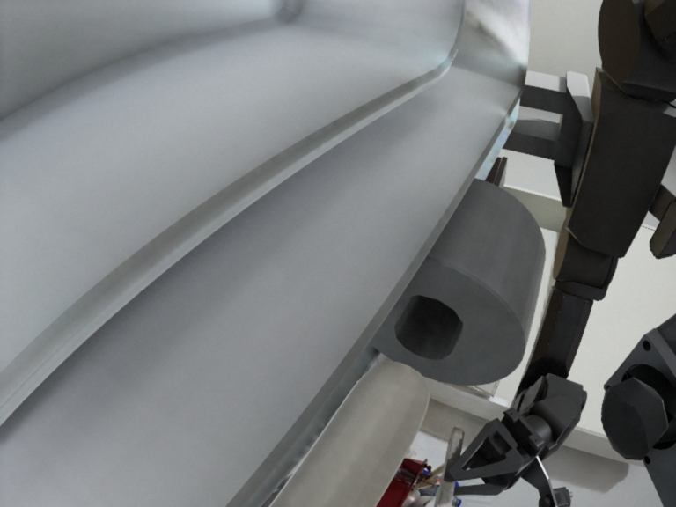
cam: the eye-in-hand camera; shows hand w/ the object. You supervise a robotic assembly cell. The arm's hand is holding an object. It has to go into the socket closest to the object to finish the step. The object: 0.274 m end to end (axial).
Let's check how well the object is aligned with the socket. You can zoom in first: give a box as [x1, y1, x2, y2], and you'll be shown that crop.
[240, 210, 510, 480]
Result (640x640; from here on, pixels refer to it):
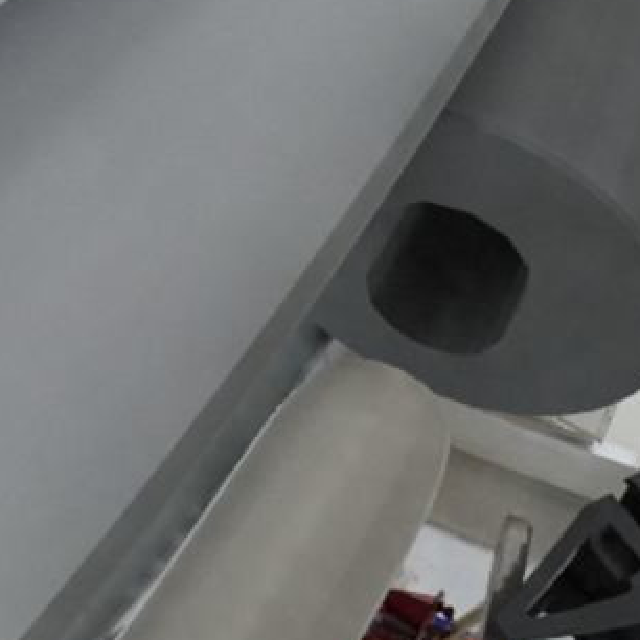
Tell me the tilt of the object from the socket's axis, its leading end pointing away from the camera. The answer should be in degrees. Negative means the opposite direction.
-3
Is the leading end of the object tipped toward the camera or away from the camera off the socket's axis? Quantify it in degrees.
3° toward
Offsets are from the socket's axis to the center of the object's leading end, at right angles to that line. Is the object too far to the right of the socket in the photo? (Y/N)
Y
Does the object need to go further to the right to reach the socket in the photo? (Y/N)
N
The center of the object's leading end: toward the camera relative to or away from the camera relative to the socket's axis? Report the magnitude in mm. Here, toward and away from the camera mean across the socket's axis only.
2.7 mm toward
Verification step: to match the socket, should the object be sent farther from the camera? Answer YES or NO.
YES
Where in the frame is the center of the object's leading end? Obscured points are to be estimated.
x=392, y=394
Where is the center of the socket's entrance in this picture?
x=441, y=287
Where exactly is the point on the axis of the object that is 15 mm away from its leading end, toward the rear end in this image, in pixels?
x=312, y=532
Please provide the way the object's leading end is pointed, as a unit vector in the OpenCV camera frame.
[0.53, -0.66, 0.54]
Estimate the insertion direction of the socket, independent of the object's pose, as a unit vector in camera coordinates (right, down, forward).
[0.52, -0.63, 0.57]
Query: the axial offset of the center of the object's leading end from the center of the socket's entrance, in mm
14.7
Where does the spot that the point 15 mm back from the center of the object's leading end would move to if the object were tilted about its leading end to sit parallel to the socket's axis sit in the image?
x=314, y=531
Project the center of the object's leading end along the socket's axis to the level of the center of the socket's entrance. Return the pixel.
x=453, y=277
